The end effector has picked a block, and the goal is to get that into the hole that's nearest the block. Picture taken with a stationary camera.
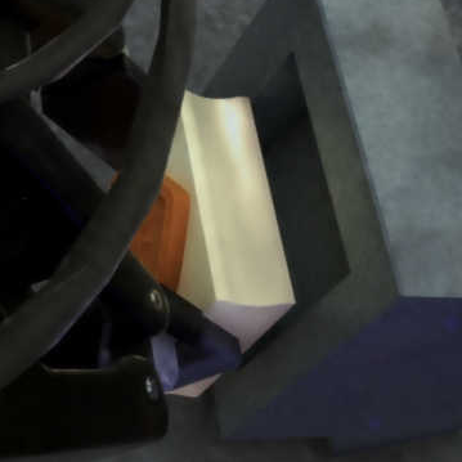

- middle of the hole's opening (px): [263, 217]
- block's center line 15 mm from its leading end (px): [163, 247]
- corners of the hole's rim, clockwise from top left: [292, 49], [350, 272], [236, 373], [198, 175]
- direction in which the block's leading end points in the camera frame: [0.94, 0.08, 0.34]
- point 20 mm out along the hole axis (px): [179, 212]
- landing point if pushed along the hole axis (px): [232, 251]
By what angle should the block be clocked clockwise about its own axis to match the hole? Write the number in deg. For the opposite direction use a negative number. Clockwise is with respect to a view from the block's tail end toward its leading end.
1
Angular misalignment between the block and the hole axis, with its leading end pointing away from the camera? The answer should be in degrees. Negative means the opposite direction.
0
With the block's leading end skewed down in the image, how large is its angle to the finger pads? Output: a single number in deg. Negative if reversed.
0
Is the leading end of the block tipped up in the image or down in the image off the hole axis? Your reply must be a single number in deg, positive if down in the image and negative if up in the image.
1
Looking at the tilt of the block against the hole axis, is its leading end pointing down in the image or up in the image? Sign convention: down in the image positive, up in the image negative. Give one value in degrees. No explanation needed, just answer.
1
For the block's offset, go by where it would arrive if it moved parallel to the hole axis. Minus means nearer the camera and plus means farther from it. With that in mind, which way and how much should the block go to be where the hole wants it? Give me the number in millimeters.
-14.7 mm
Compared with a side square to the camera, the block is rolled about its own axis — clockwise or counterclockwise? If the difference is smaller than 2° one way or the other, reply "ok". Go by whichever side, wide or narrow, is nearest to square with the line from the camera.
counterclockwise
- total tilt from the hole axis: 1°
